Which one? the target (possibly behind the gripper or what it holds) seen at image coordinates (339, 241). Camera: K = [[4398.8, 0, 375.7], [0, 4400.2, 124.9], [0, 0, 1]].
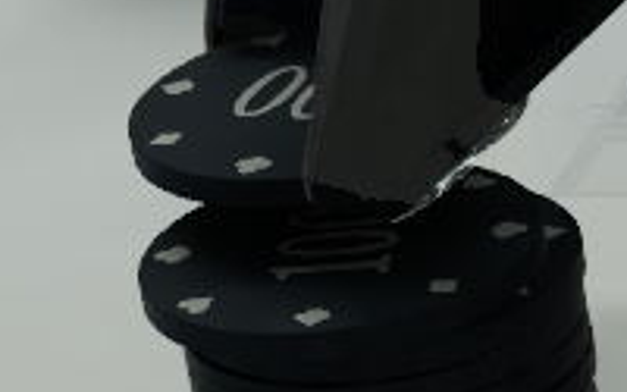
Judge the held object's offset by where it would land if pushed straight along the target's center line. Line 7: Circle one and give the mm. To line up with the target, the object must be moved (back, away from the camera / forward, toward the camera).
Forward, toward the camera, 12.0 mm
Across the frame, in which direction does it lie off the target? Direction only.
right
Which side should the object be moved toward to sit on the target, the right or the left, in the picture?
left
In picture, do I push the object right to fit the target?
No
